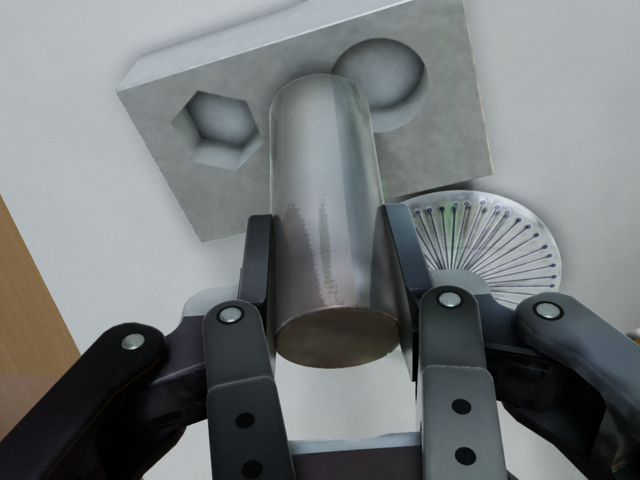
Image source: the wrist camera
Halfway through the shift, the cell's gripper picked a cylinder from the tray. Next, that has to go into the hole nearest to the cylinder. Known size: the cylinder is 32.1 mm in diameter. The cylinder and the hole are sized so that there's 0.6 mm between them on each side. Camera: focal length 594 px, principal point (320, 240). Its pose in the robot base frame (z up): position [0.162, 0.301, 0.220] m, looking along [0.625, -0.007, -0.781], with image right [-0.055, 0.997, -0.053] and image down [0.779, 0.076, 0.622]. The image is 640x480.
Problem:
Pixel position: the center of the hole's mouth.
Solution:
(377, 87)
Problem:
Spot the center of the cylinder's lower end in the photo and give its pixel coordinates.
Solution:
(319, 113)
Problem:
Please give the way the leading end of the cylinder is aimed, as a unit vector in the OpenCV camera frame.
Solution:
[-0.06, -0.80, 0.59]
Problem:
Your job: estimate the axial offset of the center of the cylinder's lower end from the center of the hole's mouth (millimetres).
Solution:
11.6
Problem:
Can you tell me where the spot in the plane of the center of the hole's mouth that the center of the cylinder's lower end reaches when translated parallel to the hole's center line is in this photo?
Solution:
(321, 98)
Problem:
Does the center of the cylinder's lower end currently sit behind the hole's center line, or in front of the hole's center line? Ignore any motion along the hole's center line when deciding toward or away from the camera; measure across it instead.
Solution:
Behind
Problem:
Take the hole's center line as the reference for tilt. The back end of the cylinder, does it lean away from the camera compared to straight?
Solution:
Yes
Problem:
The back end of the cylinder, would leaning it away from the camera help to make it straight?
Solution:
No
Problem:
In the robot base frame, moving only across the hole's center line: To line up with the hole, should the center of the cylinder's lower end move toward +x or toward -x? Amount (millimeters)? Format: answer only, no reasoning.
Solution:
5.2 mm -x
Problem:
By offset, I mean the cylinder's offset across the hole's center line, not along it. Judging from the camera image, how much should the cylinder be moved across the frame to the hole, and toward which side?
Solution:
18.9 mm toward the right
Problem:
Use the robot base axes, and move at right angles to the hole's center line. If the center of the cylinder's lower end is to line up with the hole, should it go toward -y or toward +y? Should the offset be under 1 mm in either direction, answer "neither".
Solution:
+y
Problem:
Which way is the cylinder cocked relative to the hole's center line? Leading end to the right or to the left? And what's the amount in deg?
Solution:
6° left
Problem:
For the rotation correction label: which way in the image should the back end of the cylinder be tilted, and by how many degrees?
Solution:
Left, 6°
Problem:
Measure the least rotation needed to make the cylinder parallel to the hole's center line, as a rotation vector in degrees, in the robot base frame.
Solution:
[7, -15, 0]
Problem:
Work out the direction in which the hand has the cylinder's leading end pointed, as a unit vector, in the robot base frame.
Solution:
[-0.25, -0.12, -0.96]
